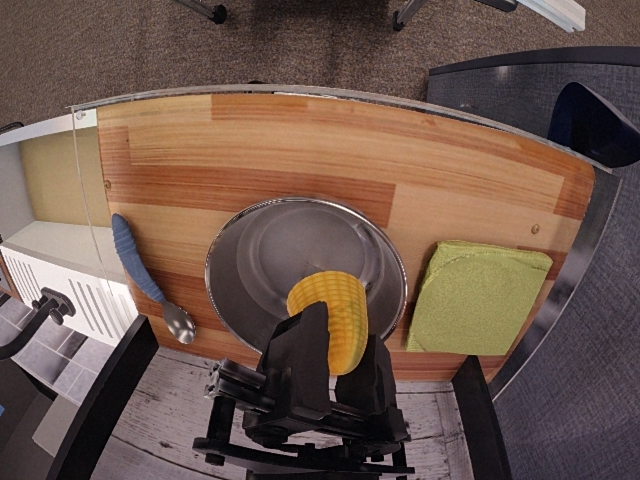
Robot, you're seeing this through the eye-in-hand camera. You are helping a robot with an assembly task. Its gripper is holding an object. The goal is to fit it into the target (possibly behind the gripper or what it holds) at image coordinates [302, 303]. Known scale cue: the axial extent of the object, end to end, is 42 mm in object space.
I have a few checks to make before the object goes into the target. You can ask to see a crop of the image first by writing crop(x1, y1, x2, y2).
crop(190, 30, 580, 420)
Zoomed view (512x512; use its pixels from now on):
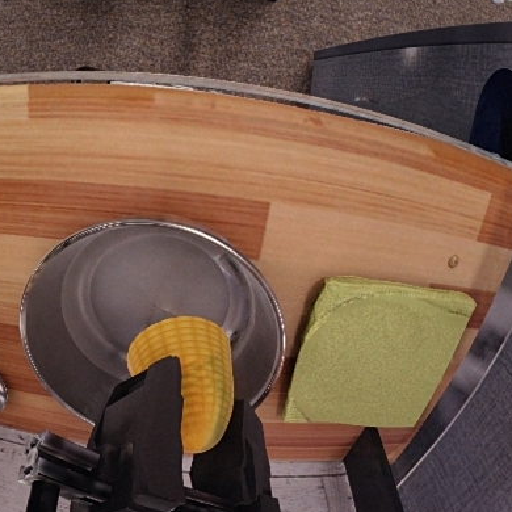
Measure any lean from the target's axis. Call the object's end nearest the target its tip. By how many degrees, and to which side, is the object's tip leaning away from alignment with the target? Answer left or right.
12 degrees, left
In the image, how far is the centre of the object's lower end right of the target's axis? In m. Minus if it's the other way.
0.0126
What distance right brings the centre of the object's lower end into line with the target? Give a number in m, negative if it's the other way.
-0.0126
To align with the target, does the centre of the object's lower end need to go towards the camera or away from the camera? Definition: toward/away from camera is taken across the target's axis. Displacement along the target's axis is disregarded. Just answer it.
Away
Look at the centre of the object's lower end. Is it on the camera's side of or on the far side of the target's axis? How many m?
Camera's side, 0.0087 m
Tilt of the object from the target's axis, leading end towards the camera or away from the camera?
Towards
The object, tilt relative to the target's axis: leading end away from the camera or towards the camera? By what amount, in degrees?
Towards, 3°
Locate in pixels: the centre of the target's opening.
[147, 358]
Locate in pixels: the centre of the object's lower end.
[179, 357]
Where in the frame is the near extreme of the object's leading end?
[187, 316]
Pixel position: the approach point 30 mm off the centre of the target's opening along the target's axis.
[138, 412]
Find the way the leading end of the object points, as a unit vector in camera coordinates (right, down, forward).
[-0.13, -0.53, 0.84]
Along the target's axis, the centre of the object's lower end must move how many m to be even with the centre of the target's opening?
0.0069 m
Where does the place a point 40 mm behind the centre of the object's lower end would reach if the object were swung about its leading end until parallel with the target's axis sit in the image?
[172, 439]
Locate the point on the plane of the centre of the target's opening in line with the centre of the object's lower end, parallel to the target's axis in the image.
[180, 346]
